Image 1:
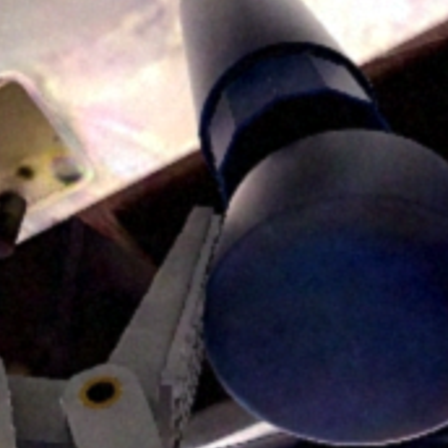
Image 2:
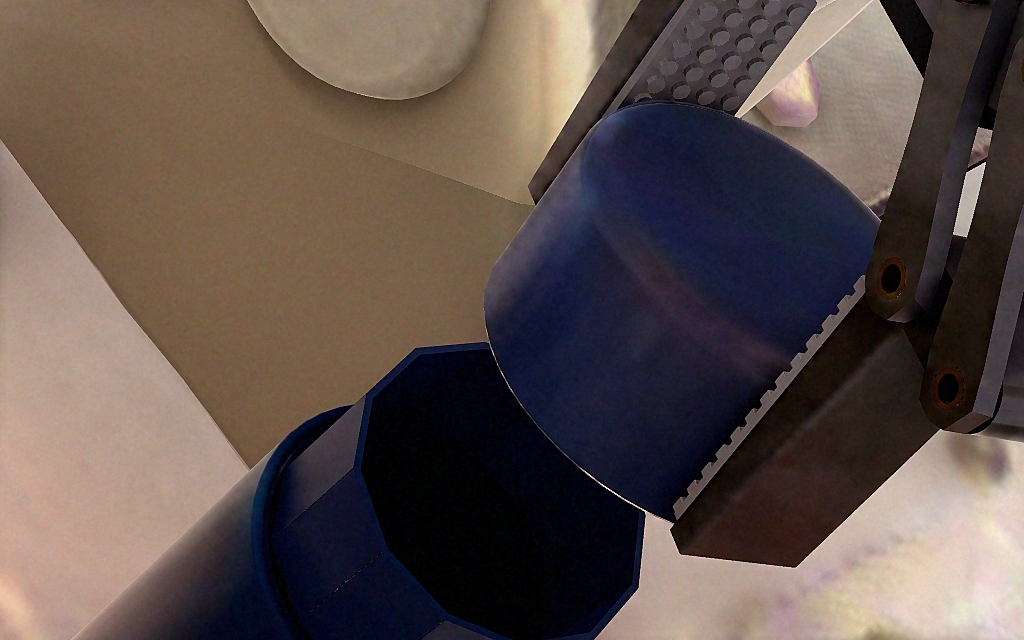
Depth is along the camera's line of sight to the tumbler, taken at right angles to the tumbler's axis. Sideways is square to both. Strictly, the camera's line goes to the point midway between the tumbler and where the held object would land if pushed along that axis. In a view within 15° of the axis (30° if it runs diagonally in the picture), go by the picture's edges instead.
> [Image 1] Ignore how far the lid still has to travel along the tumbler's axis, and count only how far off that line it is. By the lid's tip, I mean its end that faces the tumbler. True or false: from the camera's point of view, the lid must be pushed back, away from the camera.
True
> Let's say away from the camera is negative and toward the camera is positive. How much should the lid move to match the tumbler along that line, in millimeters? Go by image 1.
-3 mm
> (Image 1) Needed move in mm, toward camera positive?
-3 mm
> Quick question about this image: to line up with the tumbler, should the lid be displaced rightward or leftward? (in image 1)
It should be displaced leftward.
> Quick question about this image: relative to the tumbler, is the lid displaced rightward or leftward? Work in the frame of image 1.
It's displaced rightward.
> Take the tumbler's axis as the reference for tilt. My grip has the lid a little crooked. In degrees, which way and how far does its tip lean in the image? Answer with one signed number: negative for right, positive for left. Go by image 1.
-12°
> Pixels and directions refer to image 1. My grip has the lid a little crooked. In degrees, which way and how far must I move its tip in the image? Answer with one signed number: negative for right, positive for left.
12°
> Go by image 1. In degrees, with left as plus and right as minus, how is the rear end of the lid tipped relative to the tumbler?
+12°
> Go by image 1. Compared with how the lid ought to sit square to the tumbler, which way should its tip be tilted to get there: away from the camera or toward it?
Toward it
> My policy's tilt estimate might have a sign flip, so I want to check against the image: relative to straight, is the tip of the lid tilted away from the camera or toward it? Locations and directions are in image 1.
The tip is tilted away from the camera.
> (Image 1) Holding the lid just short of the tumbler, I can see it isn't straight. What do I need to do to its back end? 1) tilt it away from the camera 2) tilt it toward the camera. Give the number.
1
